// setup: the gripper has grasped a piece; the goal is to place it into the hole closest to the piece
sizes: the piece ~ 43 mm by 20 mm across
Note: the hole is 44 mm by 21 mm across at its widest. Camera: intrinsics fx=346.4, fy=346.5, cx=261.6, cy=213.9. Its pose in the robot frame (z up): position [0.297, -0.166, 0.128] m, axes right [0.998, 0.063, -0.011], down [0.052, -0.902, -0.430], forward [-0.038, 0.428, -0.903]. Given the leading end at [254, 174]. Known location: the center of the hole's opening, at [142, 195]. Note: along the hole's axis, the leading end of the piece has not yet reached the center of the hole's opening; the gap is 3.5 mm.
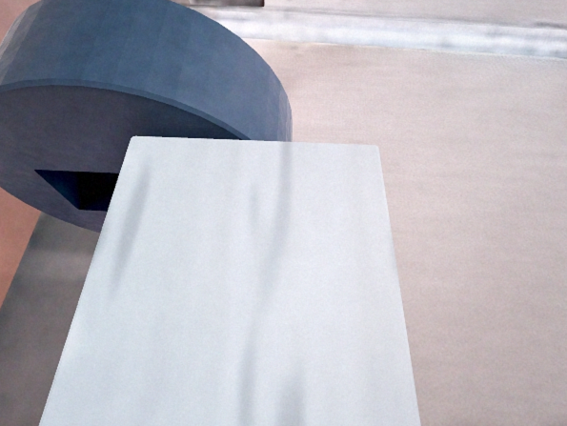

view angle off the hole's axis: 65°
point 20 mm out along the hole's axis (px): [124, 272]
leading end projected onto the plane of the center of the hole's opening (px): [256, 159]
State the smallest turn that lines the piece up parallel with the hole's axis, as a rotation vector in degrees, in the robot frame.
[5, 0, -1]
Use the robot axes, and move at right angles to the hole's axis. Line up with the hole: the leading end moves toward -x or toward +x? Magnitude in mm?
29 mm -x
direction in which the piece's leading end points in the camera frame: [0.05, -0.86, 0.50]
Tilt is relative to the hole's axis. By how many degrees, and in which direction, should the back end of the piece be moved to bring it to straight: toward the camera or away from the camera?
5°, away from the camera
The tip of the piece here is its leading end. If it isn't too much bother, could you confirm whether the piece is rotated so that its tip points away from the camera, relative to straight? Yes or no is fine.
Yes
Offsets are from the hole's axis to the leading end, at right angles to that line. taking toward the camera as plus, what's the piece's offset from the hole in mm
+26 mm
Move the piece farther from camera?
Yes
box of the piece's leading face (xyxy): [130, 134, 379, 205]
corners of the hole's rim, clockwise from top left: [32, 169], [223, 178], [232, 217], [78, 209]
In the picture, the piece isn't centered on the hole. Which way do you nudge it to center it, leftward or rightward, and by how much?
Leftward, 23 mm
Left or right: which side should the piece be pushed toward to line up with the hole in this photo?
left
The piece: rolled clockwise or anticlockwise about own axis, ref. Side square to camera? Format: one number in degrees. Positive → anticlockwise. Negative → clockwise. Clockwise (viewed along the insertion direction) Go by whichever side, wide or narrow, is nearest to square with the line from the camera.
4
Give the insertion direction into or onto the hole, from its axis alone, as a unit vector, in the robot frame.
[0.00, 1.00, 0.00]
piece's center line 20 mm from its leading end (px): [247, 269]
